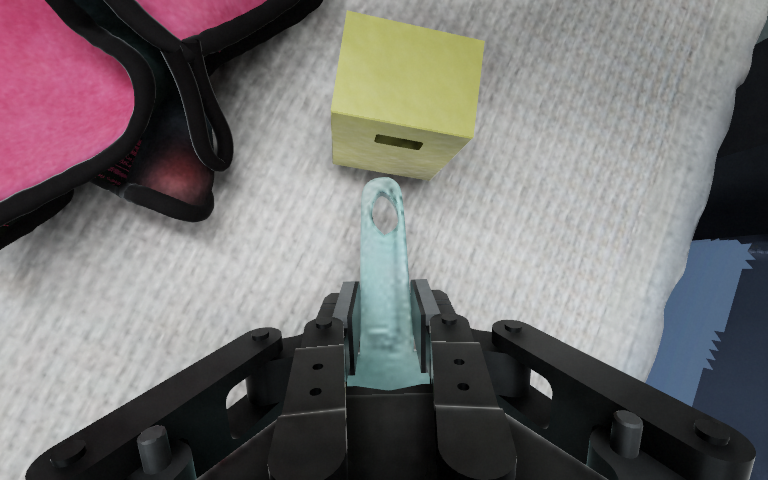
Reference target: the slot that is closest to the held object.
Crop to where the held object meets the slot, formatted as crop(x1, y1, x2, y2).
crop(250, 60, 510, 320)
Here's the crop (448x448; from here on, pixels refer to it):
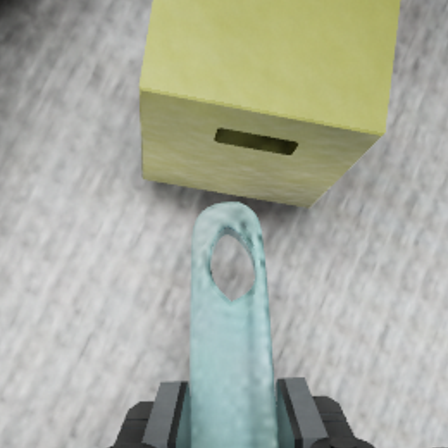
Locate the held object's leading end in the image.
(227, 205)
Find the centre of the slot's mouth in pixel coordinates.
(255, 142)
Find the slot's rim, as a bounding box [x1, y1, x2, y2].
[213, 127, 300, 155]
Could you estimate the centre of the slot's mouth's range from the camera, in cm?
16.5 cm
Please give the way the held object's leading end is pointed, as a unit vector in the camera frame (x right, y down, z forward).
[-0.04, -0.98, 0.18]
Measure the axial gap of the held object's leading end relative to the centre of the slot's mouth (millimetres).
14 mm
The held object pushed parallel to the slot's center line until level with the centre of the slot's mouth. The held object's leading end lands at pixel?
(234, 157)
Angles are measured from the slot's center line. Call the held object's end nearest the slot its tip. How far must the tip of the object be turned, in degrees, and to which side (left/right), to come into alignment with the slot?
10 degrees, right
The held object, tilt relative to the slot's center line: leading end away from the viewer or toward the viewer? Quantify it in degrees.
Away, 4 deg
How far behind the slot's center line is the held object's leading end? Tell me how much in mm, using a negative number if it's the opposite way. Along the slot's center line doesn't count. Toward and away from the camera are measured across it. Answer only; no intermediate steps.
13
